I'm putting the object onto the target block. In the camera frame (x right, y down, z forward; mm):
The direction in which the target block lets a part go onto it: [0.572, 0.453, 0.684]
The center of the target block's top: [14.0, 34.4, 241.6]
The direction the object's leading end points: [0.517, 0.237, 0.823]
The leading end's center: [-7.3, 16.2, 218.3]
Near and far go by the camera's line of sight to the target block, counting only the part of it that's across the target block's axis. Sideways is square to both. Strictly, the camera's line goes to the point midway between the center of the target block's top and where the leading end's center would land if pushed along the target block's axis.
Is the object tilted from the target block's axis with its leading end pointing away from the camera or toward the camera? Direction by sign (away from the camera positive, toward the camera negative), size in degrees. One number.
12

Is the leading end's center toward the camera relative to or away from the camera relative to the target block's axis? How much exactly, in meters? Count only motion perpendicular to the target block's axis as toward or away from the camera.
Away, 0.0021 m

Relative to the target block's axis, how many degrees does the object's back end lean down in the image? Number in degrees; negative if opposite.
9

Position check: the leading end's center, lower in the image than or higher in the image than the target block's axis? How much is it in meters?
Higher, 0.0013 m
